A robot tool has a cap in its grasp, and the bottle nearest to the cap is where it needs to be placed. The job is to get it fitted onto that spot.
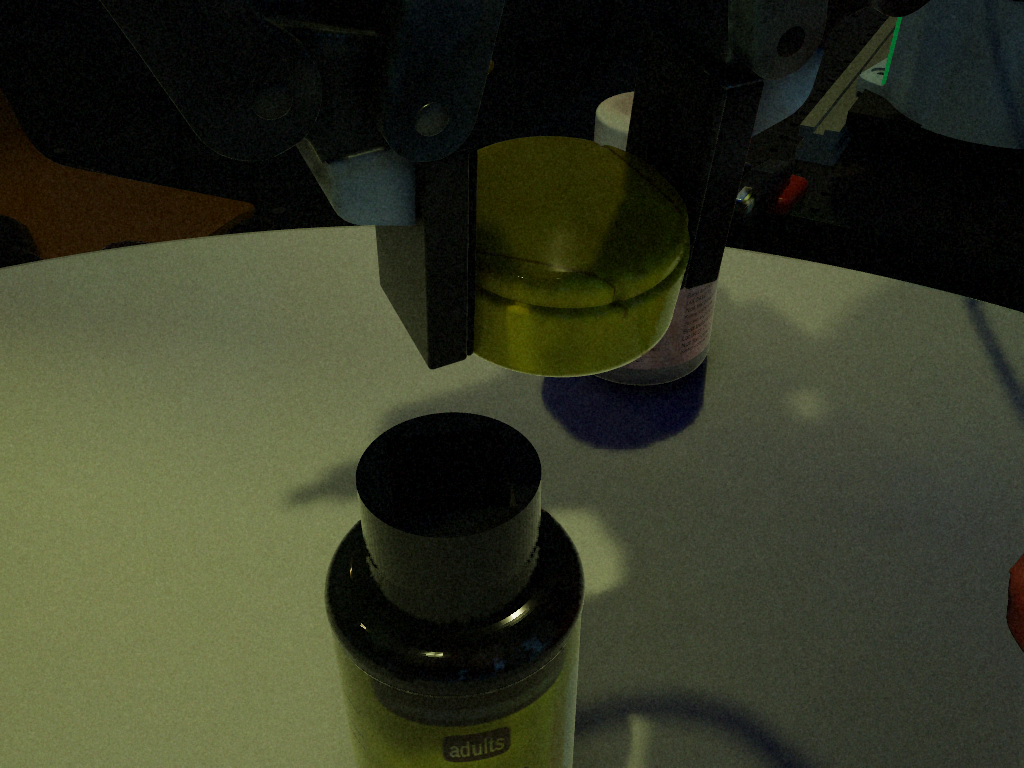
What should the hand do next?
Tilt the cap's back end 3 deg left and 9 deg away from the camera, pivoting on its lower end. Move the cap 18 mm left and 7 mm toward the camera. Then slide it straight on.
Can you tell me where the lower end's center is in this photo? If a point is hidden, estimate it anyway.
(551, 290)
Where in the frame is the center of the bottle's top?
(448, 470)
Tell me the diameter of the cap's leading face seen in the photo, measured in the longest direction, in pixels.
246 px
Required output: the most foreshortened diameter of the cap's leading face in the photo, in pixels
159 px
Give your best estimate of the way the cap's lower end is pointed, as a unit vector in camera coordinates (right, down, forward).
[-0.05, 0.70, 0.72]
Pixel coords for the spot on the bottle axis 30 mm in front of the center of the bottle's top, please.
(440, 328)
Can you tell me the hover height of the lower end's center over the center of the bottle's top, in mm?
32 mm
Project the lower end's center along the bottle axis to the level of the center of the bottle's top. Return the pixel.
(548, 441)
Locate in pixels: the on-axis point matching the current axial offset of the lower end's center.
(439, 316)
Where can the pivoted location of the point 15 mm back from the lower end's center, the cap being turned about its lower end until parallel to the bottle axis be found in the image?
(553, 206)
